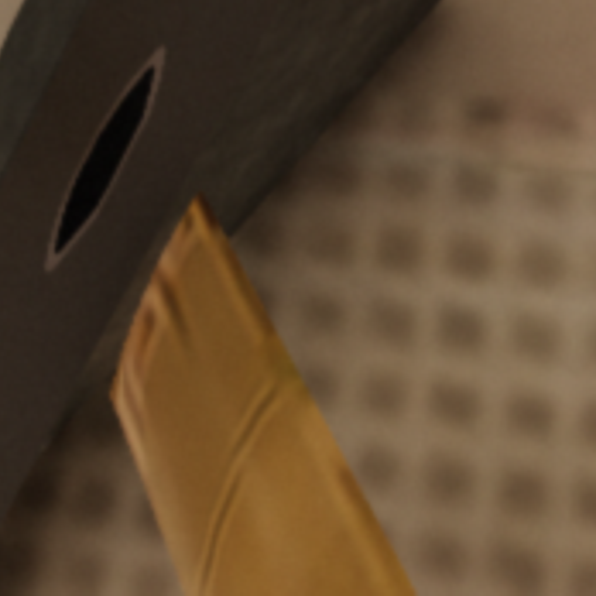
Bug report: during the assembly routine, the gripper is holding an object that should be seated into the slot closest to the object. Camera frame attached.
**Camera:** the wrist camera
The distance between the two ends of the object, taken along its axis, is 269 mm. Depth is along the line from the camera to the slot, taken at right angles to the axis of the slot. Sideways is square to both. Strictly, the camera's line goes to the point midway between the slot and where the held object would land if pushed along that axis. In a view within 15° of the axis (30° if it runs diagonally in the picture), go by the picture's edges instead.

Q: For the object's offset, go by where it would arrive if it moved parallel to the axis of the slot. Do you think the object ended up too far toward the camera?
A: No
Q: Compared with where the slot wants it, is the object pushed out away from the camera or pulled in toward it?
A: Pushed out
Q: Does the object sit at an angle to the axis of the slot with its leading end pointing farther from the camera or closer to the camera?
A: farther
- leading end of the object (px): (154, 294)
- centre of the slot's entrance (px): (102, 161)
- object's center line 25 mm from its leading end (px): (200, 396)
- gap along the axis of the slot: 21.5 mm
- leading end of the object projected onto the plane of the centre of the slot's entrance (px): (105, 196)
